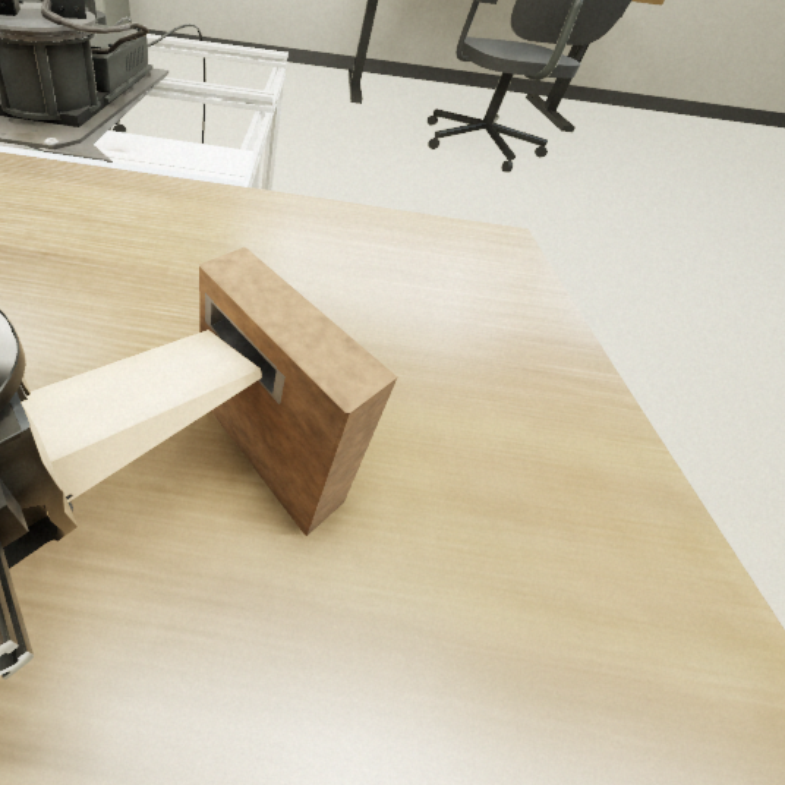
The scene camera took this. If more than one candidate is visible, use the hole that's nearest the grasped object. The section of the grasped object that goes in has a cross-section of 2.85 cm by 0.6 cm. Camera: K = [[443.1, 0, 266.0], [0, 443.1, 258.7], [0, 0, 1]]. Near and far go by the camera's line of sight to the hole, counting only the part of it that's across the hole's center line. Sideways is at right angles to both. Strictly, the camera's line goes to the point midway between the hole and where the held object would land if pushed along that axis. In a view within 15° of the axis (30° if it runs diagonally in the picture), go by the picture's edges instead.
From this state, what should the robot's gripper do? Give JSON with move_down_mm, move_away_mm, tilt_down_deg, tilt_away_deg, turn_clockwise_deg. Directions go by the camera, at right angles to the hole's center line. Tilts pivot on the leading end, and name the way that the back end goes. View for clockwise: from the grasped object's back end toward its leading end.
{"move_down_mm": -0.7, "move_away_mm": -4.8, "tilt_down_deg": 2, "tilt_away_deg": 2, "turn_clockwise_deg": 15}
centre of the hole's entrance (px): [240, 345]
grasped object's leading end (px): [234, 351]
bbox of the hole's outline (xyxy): [210, 301, 276, 394]
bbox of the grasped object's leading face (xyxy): [210, 328, 262, 378]
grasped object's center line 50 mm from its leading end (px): [75, 428]
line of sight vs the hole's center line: 65°
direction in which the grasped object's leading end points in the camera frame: [0.78, -0.28, 0.56]
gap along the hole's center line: 0.6 mm
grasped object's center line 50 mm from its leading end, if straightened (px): [77, 435]
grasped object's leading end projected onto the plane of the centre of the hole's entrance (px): [236, 350]
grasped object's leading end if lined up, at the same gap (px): [238, 346]
